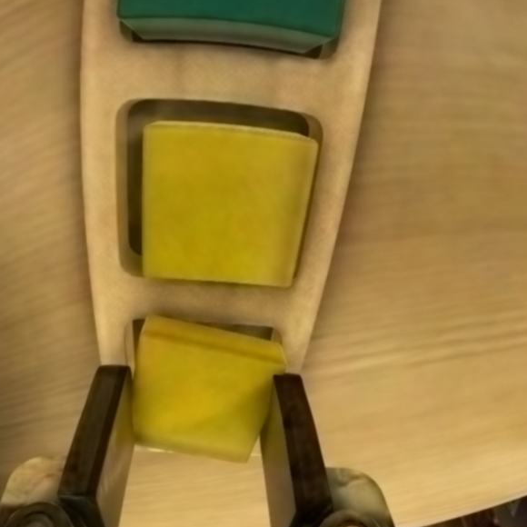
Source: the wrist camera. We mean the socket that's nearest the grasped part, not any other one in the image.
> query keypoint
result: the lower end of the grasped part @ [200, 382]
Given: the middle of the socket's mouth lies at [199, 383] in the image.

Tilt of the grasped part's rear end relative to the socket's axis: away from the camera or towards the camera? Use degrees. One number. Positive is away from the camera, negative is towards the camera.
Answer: -7
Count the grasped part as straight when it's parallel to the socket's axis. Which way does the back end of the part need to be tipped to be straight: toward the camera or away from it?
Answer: The back end needs to be tipped away from the camera.
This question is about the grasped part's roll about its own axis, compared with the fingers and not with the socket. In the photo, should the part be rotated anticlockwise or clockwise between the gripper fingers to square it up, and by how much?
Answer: It should be rotated 11° anticlockwise between the fingers.
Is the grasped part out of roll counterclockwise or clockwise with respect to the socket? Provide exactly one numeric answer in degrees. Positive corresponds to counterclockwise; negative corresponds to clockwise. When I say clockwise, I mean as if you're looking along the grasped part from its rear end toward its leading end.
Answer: -9
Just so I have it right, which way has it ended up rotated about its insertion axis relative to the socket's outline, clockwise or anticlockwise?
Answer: Clockwise
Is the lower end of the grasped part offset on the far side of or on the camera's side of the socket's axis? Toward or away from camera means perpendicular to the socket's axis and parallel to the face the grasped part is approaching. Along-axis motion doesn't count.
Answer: camera's side
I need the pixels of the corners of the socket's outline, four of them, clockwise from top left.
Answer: [122, 318], [285, 328], [260, 434], [132, 427]
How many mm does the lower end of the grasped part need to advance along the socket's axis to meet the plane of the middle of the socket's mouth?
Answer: 5.0 mm
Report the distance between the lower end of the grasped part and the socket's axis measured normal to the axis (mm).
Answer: 4.9
